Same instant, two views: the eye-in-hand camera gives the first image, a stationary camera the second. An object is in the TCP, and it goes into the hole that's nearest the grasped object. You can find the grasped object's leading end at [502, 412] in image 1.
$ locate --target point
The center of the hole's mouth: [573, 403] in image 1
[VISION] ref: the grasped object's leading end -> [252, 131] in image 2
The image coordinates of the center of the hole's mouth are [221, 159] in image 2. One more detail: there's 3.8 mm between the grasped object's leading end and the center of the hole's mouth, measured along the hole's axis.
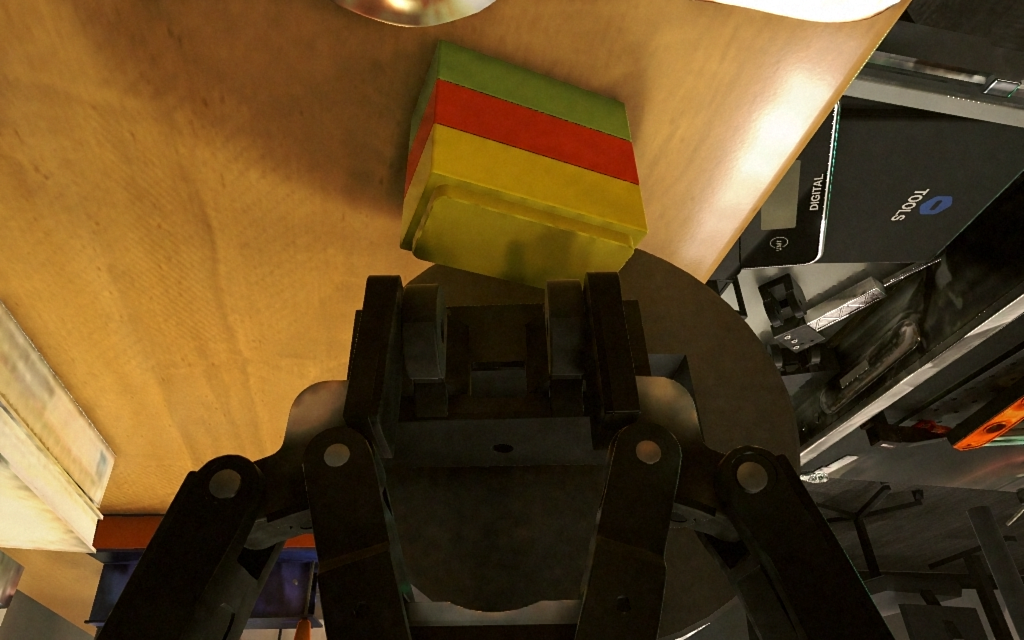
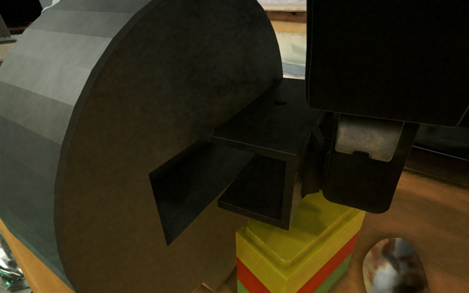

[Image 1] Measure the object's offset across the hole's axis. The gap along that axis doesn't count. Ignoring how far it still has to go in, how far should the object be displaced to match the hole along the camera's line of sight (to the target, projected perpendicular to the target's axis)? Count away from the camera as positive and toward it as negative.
+10.5 mm

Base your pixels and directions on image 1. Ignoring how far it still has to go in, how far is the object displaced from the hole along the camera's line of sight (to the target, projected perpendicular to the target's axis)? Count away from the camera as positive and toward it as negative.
-10.5 mm

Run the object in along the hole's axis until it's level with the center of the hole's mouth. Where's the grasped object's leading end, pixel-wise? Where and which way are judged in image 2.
[246, 129]

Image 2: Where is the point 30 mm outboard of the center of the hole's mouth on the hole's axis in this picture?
[283, 181]

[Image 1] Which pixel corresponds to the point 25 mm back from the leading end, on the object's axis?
[498, 369]

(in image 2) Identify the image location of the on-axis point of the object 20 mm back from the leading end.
[292, 139]

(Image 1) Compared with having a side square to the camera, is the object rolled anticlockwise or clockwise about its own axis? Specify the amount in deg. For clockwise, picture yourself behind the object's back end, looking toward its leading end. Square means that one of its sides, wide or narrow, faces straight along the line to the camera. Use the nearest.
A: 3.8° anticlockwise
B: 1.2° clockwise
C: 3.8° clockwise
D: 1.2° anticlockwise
C

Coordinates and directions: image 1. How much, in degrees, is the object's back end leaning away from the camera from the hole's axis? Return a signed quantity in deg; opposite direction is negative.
-1.5

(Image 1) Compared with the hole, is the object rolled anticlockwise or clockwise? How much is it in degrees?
0.3° clockwise

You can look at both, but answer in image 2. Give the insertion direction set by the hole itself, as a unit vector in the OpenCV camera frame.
[-0.84, -0.26, 0.47]

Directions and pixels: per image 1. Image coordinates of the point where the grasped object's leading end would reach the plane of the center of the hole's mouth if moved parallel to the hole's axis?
[501, 418]

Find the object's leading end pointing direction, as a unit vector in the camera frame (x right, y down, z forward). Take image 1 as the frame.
[0.03, 0.57, 0.82]

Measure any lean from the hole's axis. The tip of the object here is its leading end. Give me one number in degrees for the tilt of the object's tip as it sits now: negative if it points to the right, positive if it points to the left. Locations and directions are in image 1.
-5.6°

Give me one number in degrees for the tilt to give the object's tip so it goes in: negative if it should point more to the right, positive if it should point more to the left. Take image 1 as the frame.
+5.6°

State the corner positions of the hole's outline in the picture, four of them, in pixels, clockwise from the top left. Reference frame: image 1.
[446, 351], [686, 354], [708, 457], [443, 458]
